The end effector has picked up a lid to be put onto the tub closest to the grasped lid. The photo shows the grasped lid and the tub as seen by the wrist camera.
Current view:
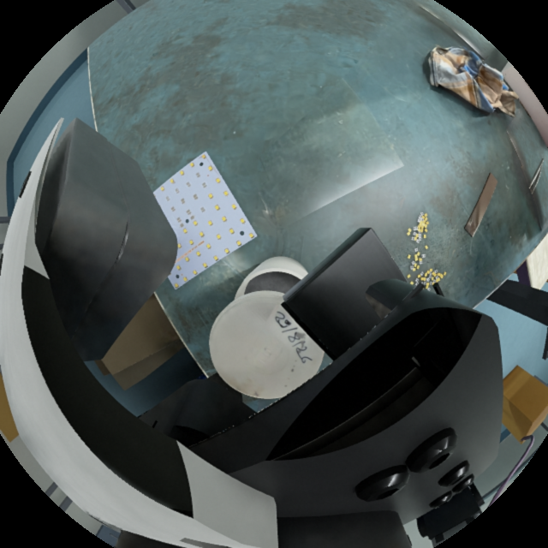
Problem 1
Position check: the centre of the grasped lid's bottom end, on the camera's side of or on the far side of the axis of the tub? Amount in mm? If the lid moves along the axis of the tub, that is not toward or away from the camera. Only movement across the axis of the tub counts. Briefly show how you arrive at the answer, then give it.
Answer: Leading end at [267, 342], tub at [276, 311]
Gap along the axis ≈ 11.6 mm
Pushed straight on, it lands at [269, 334]
Its miss has a component of 23.5 px away from the camera
Scale that way ≈ 1.48 px/mm
Offset = 23.5 / 1.48 = 15.9 mm
Answer: far side, 15.9 mm
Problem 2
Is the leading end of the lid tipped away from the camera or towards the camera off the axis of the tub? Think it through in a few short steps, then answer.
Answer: Leading end at [267, 342]
10 mm back along its center line: [266, 350]
If it were straight, that would be at [265, 351]
The difference has a component of 0.9 px towards the camera
At about 1.57 px/mm, that's 0.9 / 1.57 = 0.6 mm
Its tail end leans asin(0.6 / 10) = 3° that way, so its leading end points away from the camera
Answer: away
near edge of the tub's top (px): [284, 268]
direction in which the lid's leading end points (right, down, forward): [0.03, -0.12, 0.99]
